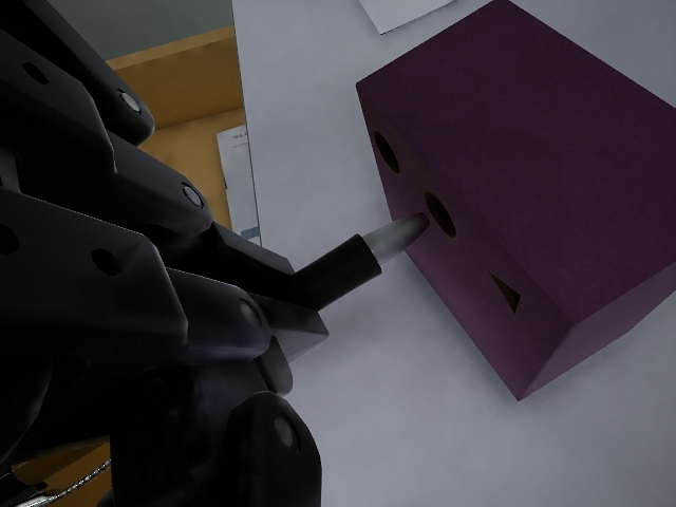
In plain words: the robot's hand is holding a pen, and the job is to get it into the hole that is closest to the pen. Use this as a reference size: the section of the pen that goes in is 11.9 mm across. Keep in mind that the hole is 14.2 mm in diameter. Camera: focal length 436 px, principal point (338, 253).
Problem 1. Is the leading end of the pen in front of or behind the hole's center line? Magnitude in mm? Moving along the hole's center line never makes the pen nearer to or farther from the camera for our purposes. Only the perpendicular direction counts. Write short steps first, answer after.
Leading end at (426, 218), hole at (439, 214)
Gap along the axis ≈ 4.3 mm
Pushed straight in, it lands at (441, 209)
Its miss has a component of 4.0 px toward the viewer
Scale that way ≈ 1.09 px/mm
Offset = 4.0 / 1.09 = 3.7 mm
Final answer: in front, 3.7 mm
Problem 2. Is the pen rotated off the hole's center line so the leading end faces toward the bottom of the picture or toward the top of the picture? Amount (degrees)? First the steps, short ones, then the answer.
Leading end at (426, 218)
50 mm back along its center line: (256, 323)
If it were straight, that would be at (257, 323)
The difference has a component of 0.3 px toward the top of the picture
At about 4.02 px/mm, that's 0.3 / 4.02 = 0.1 mm
Its rear end leans asin(0.1 / 50) = 0° that way
Final answer: 0°
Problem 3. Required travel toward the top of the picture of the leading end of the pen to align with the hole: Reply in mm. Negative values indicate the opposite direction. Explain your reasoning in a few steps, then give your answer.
Leading end at (426, 218), hole at (439, 214)
Gap along the axis ≈ 4.3 mm
Pushed straight in, it lands at (441, 209)
Its miss has a component of 4.0 px toward the top of the picture
Scale that way ≈ 3.9 px/mm
Offset = 4.0 / 3.9 = 1.0 mm
Final answer: -1.0
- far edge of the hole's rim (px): (433, 218)
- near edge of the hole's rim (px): (446, 210)
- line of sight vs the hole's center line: 75°
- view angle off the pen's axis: 76°
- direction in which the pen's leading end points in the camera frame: [0.85, -0.52, 0.04]
